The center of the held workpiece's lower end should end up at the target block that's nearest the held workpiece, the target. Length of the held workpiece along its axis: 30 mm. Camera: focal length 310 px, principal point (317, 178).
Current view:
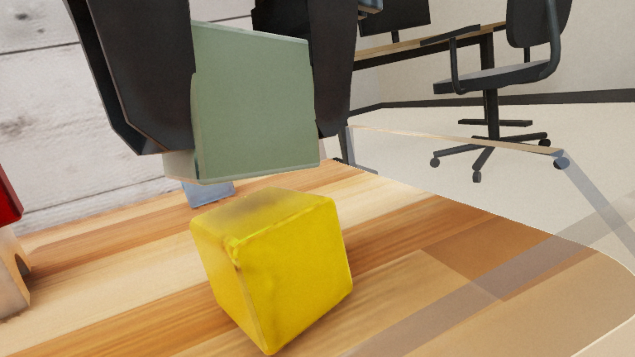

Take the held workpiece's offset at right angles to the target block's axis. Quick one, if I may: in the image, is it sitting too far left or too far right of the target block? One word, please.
left

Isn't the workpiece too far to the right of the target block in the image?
No

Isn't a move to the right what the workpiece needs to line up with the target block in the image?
Yes

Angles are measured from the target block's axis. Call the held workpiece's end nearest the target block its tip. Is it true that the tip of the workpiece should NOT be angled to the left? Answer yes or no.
yes

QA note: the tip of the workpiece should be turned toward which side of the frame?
Right

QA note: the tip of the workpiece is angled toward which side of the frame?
Left

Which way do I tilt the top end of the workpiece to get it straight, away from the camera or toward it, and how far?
Toward the camera, 7 degrees
